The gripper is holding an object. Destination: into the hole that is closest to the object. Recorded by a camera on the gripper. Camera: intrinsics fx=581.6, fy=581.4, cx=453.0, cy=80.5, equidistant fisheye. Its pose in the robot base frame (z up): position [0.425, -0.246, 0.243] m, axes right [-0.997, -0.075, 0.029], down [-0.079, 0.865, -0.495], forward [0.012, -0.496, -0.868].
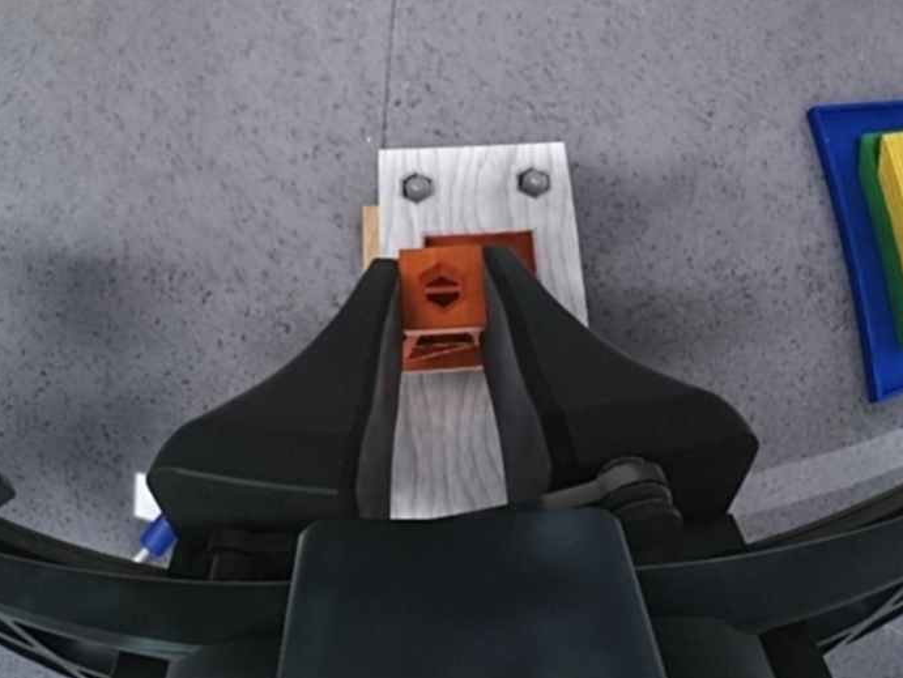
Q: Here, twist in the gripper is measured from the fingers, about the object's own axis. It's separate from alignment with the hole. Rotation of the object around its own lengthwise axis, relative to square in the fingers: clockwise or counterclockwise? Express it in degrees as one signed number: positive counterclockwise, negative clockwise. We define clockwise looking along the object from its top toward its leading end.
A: 1

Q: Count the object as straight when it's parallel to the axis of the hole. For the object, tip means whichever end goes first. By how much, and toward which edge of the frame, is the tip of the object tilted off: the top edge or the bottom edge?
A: 2° toward the bottom edge

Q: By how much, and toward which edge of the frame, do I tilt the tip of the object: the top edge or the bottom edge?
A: 2° toward the top edge

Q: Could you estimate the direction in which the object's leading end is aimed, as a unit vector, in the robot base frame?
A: [-0.01, 0.03, -1.00]

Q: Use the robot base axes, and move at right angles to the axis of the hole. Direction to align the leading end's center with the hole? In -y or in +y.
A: -y

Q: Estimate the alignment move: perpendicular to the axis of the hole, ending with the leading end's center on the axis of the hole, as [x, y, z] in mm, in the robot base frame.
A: [-10.6, -9.6, 0.0]

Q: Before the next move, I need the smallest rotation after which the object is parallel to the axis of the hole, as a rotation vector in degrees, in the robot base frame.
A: [-2, 0, 0]

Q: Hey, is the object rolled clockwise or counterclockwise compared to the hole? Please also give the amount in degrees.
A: 1° counterclockwise

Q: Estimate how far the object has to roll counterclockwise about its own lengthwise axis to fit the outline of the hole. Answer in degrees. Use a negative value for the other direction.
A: -1

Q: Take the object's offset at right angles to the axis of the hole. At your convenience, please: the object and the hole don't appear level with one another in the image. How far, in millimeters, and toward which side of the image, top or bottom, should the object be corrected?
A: Toward the top, 8.7 mm

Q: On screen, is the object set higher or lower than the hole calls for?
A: lower
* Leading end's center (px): (441, 316)
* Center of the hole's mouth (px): (483, 285)
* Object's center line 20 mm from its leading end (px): (442, 304)
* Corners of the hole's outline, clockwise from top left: (422, 233), (535, 227), (546, 338), (427, 346)
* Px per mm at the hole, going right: 3.7
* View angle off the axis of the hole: 11°

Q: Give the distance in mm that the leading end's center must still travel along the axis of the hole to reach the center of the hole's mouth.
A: Can't tell exactly when looking along the axis: probably 0 to 16 mm. A side view would help.
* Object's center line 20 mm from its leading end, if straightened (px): (442, 306)
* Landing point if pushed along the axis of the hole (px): (441, 317)
